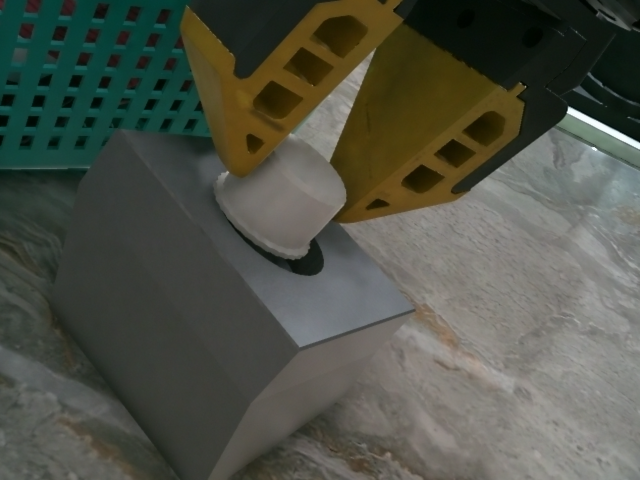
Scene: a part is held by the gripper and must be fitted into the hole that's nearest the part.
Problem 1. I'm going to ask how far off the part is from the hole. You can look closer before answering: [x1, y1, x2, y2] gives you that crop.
[130, 90, 360, 320]
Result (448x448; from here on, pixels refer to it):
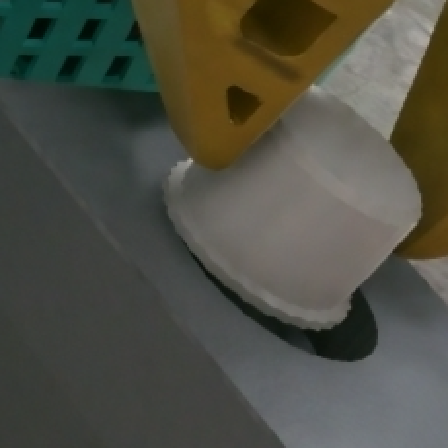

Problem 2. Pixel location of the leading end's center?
(255, 246)

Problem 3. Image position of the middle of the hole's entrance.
(278, 269)

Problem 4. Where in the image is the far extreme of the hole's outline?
(308, 232)

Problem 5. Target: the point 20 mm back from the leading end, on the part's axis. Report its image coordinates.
(341, 147)

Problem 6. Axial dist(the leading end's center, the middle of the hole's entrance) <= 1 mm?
yes

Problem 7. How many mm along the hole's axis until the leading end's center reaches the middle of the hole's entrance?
0.9 mm

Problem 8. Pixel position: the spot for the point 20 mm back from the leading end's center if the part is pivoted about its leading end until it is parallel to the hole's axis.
(338, 145)

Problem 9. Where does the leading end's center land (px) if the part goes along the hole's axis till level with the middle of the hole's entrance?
(252, 250)

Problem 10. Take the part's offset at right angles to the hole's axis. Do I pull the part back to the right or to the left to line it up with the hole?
right
